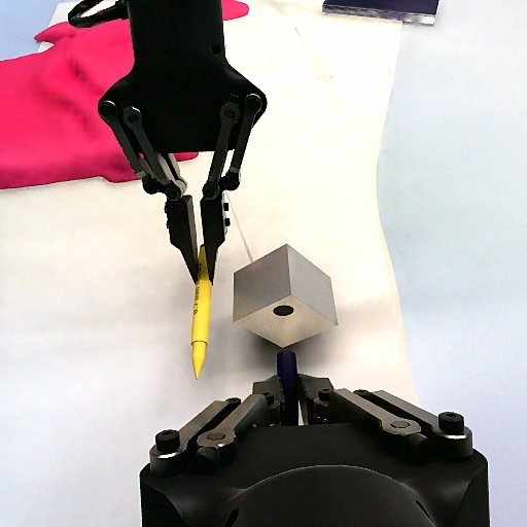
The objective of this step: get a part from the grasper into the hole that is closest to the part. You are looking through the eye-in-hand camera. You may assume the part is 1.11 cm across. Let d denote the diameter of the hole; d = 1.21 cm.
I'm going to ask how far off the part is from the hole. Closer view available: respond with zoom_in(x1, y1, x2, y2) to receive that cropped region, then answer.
zoom_in(210, 270, 380, 440)
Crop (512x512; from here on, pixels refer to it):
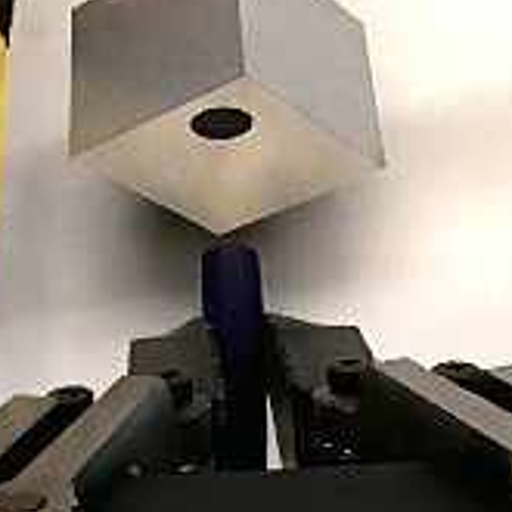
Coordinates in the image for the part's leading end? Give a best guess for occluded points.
[228, 254]
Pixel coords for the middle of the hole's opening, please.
[221, 123]
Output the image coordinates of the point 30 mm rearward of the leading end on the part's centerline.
[240, 427]
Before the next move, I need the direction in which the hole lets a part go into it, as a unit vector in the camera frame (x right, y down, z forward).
[-0.03, -0.79, 0.61]
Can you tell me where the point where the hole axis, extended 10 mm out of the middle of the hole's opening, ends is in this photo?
[224, 169]
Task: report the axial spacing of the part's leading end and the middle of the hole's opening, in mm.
25.5 mm
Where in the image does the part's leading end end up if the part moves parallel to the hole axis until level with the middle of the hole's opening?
[220, 132]
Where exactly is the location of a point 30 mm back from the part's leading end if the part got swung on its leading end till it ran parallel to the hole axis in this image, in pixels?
[240, 421]
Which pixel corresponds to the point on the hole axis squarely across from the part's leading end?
[230, 246]
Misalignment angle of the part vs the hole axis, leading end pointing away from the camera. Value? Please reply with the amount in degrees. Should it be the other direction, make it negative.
-8
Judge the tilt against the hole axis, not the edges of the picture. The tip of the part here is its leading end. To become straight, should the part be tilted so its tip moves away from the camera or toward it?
It should be tilted so its tip moves away from the camera.
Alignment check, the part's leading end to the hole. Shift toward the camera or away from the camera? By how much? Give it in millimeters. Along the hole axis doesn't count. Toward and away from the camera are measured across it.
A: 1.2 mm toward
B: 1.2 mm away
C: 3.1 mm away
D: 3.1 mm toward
D
